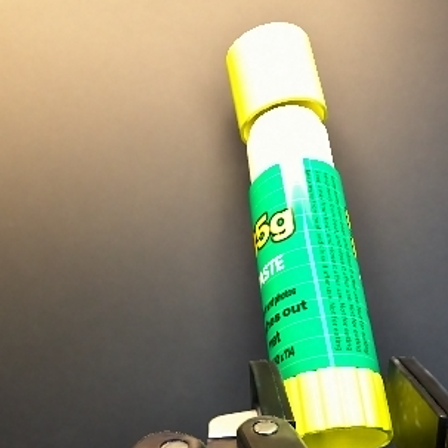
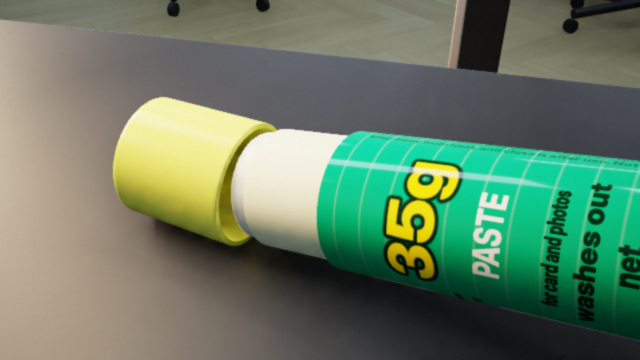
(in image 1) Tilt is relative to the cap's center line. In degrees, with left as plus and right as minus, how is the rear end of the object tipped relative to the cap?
+3°
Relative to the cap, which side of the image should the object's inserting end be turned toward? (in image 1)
Left
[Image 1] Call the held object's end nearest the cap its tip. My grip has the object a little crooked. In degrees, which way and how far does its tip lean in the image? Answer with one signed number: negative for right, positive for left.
-3°
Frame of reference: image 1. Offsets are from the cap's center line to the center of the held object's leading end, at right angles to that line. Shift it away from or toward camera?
Away
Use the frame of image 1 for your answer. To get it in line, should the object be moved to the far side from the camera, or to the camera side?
To the far side from the camera, 1.5 mm.
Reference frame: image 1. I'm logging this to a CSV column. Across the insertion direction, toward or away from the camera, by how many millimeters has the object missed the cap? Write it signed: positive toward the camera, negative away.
1.5
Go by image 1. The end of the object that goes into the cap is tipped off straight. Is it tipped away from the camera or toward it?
away
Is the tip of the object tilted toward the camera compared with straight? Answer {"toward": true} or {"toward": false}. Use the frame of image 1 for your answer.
{"toward": false}
